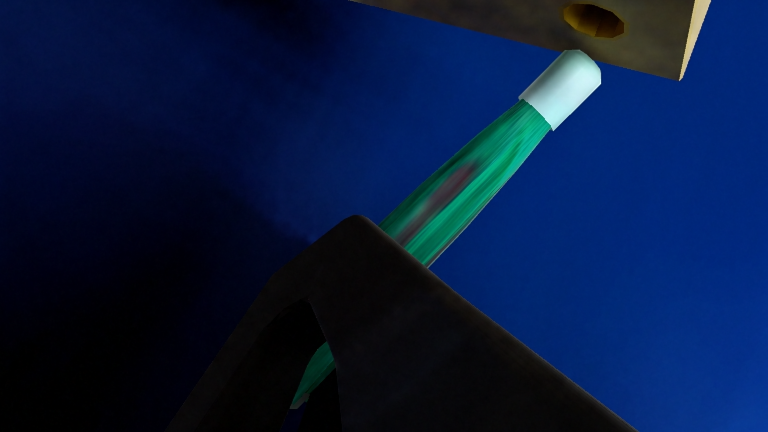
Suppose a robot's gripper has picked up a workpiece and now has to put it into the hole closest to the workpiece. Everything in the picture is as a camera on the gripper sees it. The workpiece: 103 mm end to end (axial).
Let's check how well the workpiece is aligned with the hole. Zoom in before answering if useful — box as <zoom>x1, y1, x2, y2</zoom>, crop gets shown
<zoom>370, 0, 760, 390</zoom>
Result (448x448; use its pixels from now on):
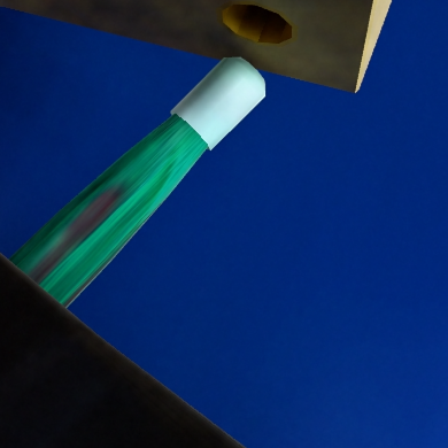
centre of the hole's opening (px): [256, 24]
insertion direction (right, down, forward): [0.38, -0.91, 0.14]
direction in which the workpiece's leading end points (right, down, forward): [0.70, -0.70, -0.10]
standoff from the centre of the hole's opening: 1.9 mm
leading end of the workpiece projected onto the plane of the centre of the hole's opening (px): [259, 51]
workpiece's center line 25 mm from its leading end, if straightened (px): [159, 308]
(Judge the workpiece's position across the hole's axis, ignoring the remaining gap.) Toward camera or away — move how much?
5.1 mm toward the camera.
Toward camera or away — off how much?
5.1 mm away from the camera.
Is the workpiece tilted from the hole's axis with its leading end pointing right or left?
right
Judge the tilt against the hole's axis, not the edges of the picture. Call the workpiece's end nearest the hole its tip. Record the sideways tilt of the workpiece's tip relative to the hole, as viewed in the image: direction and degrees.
Right, 24°
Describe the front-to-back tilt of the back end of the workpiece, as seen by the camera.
Leaning away from the camera
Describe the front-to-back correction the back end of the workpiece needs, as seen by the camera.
Leaning toward the camera
